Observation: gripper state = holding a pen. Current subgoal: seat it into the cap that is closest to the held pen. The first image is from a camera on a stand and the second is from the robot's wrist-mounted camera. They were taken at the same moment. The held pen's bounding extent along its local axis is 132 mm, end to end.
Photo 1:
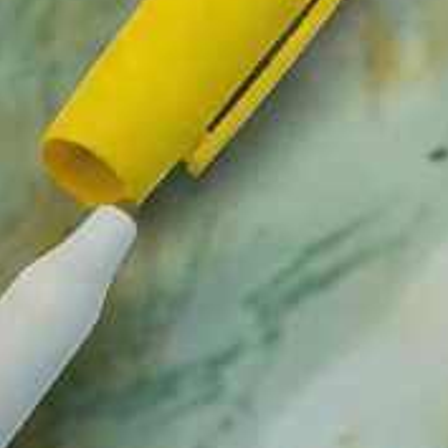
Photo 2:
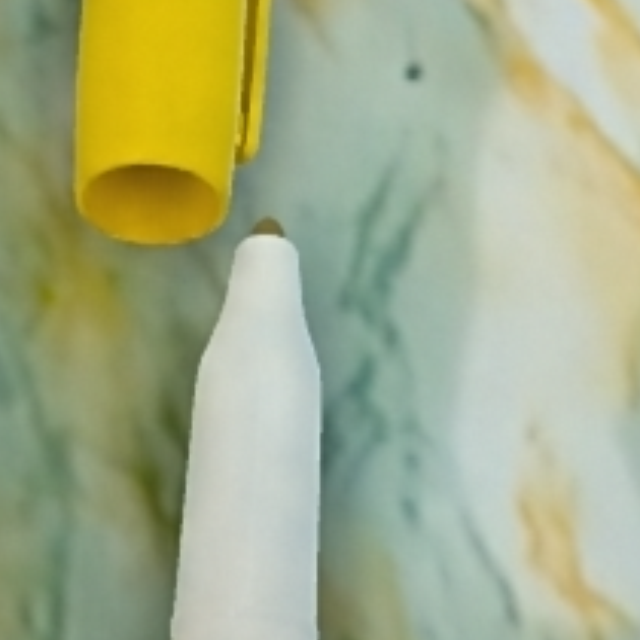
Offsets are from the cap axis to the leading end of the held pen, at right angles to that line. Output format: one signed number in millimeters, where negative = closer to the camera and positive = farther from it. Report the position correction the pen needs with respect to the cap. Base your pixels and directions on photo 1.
6.9
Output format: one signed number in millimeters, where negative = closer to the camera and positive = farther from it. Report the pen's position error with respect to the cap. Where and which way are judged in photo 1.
-6.9
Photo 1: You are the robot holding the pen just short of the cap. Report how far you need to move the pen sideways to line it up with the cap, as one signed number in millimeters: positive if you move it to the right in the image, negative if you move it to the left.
-4.7 mm
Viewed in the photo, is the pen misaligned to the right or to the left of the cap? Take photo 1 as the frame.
Right
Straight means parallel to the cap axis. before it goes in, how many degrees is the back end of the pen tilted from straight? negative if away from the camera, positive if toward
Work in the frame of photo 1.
-3°
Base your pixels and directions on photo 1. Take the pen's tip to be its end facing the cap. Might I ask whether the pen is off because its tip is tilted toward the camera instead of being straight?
Yes
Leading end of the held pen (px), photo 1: [133, 199]
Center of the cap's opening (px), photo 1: [86, 176]
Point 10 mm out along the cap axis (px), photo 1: [25, 253]
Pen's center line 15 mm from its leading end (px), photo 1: [40, 321]
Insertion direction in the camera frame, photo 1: [0.56, -0.69, 0.46]
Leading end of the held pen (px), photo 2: [268, 218]
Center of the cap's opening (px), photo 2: [151, 204]
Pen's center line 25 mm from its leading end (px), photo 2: [248, 560]
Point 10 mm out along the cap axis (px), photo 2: [143, 328]
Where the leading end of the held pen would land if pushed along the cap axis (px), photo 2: [269, 191]
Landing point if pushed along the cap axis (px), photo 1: [147, 182]
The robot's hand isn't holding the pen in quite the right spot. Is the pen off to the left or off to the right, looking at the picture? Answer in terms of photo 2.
It's off to the right.
